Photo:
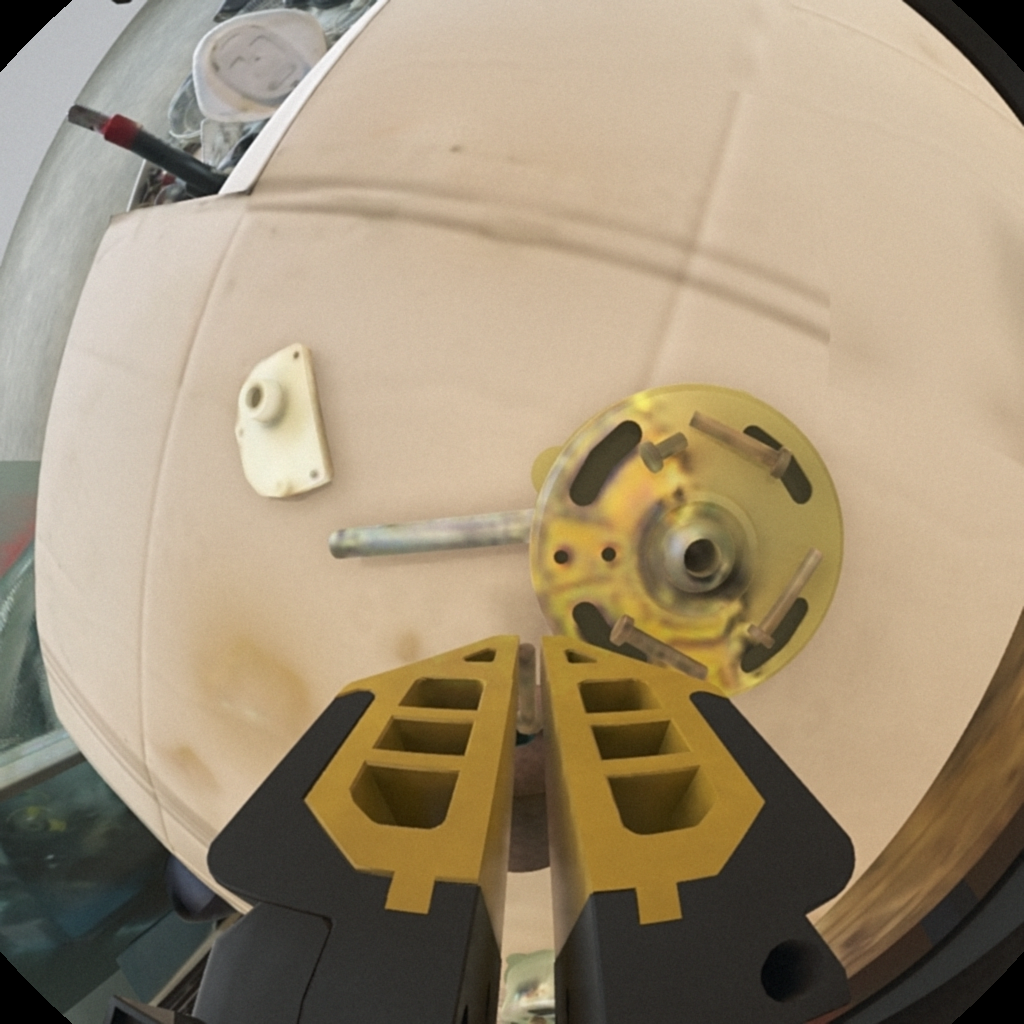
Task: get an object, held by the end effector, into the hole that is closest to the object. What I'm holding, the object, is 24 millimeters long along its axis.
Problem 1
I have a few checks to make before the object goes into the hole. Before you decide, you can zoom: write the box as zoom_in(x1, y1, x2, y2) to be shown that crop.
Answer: zoom_in(450, 620, 620, 790)
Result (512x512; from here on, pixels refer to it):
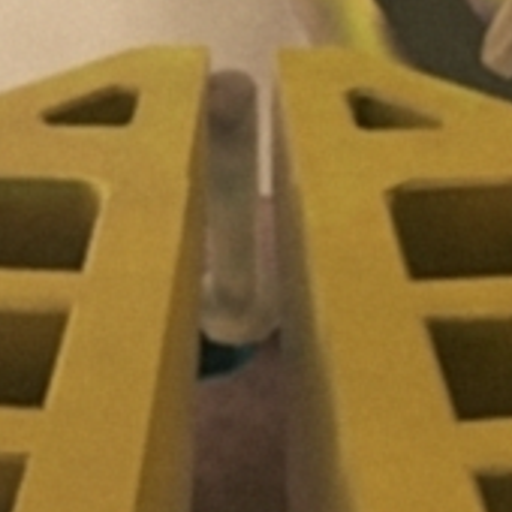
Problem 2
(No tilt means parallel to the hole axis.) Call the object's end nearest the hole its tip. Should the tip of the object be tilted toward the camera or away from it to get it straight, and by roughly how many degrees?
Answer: Toward the camera, 6°
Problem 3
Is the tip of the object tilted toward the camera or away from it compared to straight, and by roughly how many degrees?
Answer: Away from the camera, 6°
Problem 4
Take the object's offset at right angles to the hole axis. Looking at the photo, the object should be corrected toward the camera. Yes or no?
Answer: Yes
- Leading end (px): (238, 313)
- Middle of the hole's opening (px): (200, 340)
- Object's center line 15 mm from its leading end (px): (232, 179)
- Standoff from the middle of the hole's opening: 1.1 mm
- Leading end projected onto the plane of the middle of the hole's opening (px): (238, 322)
